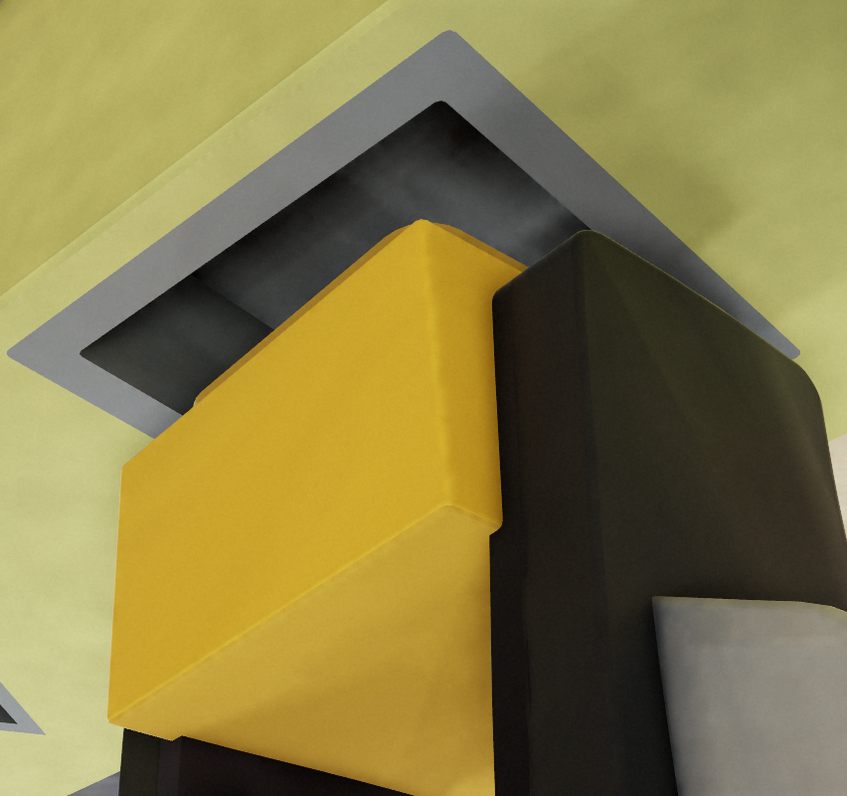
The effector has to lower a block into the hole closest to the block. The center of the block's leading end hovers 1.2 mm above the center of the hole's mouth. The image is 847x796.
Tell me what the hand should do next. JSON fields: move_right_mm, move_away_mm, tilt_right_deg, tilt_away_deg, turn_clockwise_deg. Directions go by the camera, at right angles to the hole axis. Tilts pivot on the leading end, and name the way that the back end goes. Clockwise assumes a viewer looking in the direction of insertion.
{"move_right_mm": -1.8, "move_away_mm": -2.2, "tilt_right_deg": 0, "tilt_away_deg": -2, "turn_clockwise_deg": 9}
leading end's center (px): [436, 384]
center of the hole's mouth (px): [408, 353]
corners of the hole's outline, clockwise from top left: [76, 353], [441, 97], [733, 353], [385, 533]
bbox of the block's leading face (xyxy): [175, 202, 704, 521]
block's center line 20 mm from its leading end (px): [460, 640]
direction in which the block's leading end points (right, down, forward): [-0.03, -0.81, 0.59]
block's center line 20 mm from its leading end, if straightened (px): [461, 635]
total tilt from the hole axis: 2°
